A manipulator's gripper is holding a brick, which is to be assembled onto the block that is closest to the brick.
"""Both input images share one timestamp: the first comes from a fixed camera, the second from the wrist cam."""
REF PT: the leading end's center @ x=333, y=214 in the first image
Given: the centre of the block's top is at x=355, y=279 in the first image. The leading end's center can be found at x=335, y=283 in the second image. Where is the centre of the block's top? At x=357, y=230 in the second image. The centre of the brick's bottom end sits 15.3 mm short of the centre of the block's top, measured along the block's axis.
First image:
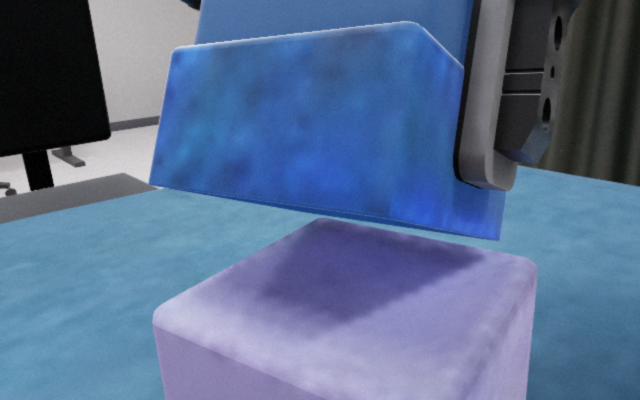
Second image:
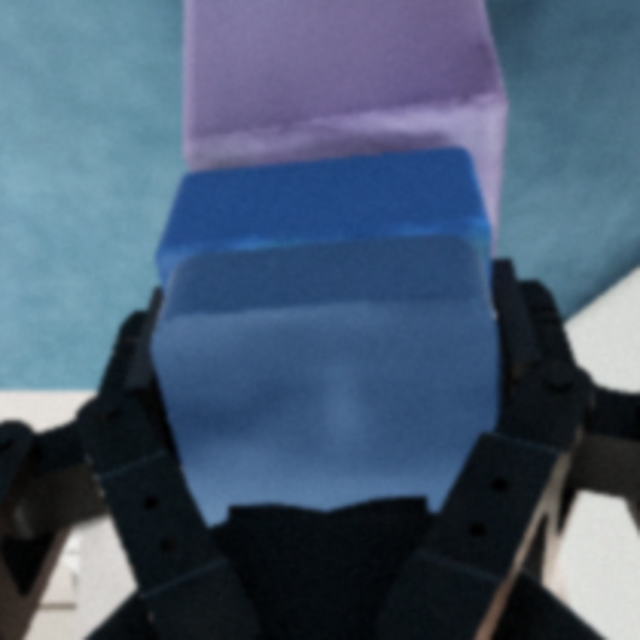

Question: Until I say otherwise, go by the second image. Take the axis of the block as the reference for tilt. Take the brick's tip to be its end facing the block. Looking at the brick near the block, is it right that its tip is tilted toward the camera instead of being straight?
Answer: No
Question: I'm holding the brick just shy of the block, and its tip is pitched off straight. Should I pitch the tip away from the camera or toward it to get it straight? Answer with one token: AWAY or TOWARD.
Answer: TOWARD
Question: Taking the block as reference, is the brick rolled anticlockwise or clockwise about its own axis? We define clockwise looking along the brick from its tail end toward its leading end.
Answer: Clockwise
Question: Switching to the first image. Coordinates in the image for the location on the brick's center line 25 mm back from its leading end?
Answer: x=349, y=113
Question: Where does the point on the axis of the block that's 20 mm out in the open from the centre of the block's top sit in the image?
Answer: x=353, y=201
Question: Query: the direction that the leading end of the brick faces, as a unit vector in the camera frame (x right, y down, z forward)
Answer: [-0.16, 0.99, -0.04]
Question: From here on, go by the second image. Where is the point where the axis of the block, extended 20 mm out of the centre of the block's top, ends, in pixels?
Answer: x=365, y=298
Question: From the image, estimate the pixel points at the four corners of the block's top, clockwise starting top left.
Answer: x=184, y=156, x=507, y=107, x=492, y=287, x=247, y=319
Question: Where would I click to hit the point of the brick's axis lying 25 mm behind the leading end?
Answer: x=334, y=348
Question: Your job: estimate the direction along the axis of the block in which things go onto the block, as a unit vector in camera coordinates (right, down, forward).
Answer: [-0.05, -0.86, 0.51]
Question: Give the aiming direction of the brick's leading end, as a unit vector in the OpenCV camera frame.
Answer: [0.05, -0.59, 0.80]
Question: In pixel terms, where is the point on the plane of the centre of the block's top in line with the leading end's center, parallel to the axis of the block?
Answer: x=330, y=231
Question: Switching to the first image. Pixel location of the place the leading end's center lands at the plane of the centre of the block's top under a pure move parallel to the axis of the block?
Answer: x=335, y=272
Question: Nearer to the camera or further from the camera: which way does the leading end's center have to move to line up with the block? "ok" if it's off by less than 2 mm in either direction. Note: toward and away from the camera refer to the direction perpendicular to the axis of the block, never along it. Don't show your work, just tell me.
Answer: Nearer
